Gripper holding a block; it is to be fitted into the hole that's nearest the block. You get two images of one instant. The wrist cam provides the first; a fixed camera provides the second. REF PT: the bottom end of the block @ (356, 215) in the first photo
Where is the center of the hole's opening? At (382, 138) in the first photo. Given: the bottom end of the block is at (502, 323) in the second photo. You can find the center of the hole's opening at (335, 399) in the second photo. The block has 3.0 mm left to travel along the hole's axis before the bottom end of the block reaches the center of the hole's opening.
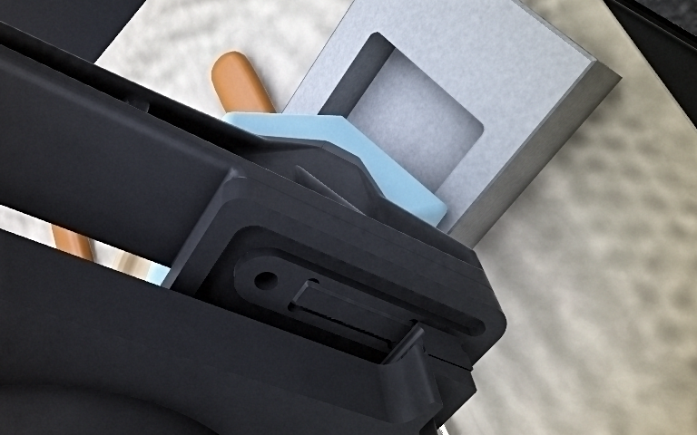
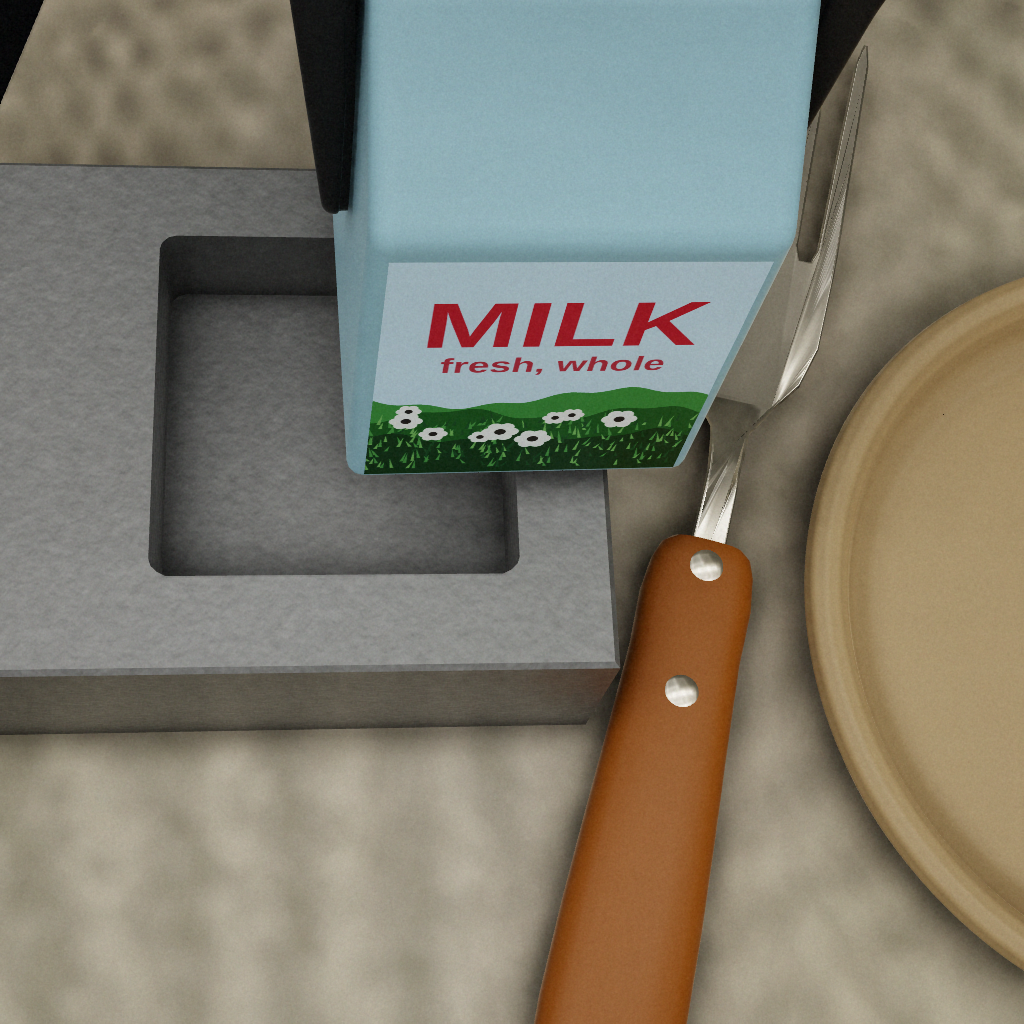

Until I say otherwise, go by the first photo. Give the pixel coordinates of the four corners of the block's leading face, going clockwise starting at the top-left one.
(341, 113), (451, 207), (371, 315), (276, 221)
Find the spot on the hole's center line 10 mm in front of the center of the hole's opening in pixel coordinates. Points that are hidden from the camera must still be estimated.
(365, 136)
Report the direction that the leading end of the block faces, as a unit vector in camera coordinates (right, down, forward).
[0.52, -0.11, 0.85]
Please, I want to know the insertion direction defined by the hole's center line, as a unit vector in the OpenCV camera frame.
[0.55, -0.03, 0.83]
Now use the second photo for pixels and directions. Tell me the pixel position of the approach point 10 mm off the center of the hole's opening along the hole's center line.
(335, 368)
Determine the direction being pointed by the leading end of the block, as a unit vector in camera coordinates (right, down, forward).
[-0.13, 0.42, 0.90]
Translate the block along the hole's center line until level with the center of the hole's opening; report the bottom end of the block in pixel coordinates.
(500, 333)
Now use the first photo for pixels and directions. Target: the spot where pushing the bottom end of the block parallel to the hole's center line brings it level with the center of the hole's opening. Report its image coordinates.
(361, 214)
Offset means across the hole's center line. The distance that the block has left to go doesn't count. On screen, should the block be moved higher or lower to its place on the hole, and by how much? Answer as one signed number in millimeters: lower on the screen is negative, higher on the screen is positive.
+25.0 mm
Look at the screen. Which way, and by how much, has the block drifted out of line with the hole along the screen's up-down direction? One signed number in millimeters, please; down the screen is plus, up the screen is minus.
+25.0 mm
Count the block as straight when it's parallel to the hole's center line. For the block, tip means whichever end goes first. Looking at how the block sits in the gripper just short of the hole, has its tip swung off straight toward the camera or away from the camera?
Its tip has swung 2.3° away from the camera.
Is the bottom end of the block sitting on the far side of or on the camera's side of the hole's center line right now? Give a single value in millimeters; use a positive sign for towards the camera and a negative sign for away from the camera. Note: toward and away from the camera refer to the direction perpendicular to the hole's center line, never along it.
-6.6
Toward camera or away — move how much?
6.6 mm toward the camera.
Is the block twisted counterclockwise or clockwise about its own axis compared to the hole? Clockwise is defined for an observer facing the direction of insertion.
Counterclockwise
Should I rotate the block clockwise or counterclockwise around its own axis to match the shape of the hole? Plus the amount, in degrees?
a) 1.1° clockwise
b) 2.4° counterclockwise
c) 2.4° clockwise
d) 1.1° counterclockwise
c
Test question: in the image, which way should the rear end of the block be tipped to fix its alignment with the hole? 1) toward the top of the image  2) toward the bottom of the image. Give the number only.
1
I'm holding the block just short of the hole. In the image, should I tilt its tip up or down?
Down
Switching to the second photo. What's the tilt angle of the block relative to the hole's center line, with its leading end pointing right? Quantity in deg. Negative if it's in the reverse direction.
-1.4
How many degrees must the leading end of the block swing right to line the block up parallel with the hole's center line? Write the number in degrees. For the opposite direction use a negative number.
1.4
